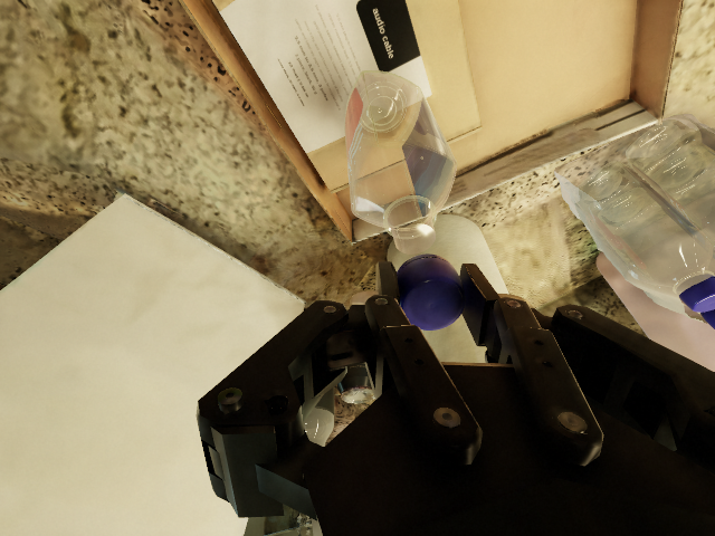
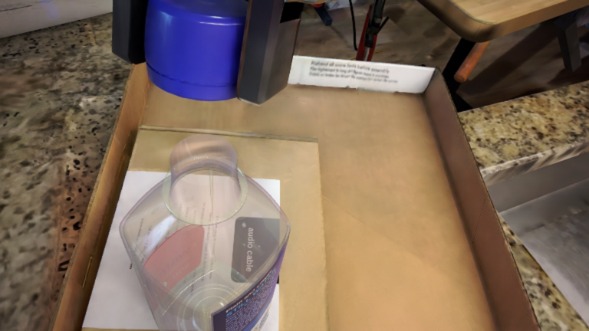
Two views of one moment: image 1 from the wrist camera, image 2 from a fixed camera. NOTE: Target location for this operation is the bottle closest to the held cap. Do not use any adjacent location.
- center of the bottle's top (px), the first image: (415, 239)
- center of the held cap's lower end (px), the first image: (424, 280)
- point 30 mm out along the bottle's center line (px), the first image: (425, 280)
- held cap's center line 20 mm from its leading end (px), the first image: (432, 303)
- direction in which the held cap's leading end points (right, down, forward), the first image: [0.01, -0.48, 0.88]
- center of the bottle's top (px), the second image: (203, 158)
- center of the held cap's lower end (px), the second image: (201, 78)
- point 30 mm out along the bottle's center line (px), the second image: (200, 94)
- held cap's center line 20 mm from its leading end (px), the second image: (206, 8)
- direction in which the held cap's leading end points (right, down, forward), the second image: [-0.19, 0.82, 0.55]
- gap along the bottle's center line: 33 mm
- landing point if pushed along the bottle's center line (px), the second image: (205, 150)
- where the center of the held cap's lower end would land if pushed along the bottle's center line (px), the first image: (413, 235)

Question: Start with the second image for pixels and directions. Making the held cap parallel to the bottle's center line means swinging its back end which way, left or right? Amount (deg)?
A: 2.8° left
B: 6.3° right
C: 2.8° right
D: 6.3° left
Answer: D

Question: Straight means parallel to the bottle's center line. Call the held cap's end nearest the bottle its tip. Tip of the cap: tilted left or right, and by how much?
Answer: Left by 6.3°

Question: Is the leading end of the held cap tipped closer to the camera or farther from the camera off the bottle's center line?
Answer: closer

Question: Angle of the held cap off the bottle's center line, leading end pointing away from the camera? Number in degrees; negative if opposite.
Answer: -17.5

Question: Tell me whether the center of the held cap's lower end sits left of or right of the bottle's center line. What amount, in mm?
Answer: right, 1 mm

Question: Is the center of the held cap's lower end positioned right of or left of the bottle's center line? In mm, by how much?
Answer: right, 1 mm

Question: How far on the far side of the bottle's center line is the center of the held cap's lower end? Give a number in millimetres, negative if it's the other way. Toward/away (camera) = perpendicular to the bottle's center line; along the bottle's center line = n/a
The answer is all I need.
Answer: +3

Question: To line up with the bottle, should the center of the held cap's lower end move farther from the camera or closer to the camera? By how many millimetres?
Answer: closer, 3 mm
